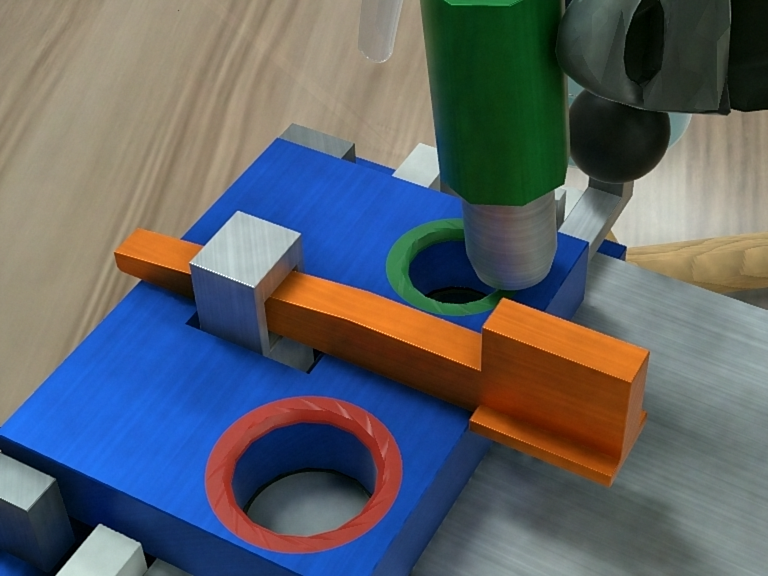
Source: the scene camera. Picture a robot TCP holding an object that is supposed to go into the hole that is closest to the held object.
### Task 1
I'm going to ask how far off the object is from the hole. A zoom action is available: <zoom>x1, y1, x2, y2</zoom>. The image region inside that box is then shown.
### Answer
<zoom>348, 0, 768, 420</zoom>
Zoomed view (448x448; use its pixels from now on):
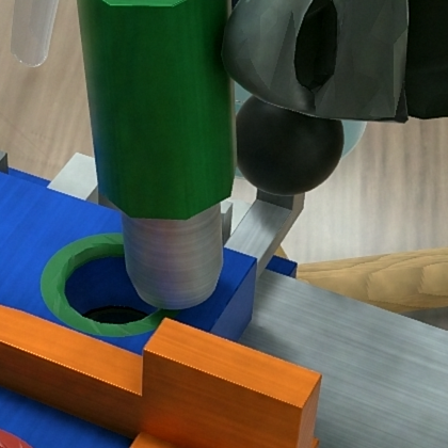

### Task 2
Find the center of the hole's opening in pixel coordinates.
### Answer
[115, 283]

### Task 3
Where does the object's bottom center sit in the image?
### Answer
[175, 283]

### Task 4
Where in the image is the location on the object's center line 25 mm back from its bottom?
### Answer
[167, 171]

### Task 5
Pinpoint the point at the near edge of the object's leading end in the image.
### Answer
[175, 312]

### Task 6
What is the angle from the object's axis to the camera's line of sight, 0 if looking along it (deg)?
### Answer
48

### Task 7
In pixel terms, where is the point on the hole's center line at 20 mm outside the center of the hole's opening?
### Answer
[115, 198]

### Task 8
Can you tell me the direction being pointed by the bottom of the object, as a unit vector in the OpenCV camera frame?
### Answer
[0.12, 0.73, 0.67]

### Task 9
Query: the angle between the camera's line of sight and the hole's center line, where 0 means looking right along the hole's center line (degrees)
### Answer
46

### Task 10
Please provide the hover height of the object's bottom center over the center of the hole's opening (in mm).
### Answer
2.0

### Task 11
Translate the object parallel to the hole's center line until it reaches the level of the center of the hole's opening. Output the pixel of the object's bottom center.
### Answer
[175, 291]

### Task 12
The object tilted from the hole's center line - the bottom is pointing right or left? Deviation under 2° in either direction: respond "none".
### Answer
Right

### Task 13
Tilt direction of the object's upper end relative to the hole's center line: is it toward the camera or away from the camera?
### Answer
Away

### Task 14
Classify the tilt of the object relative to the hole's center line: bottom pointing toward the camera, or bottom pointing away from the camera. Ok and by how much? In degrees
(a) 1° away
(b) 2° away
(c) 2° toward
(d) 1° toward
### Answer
c

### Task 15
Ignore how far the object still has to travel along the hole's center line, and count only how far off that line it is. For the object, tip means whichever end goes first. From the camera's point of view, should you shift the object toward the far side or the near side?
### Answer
The far side

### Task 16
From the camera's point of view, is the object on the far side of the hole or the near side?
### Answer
The near side

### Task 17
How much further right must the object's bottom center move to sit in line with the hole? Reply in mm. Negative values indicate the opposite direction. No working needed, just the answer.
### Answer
-10.8

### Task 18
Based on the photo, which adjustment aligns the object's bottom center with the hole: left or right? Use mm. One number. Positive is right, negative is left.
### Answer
-10.8
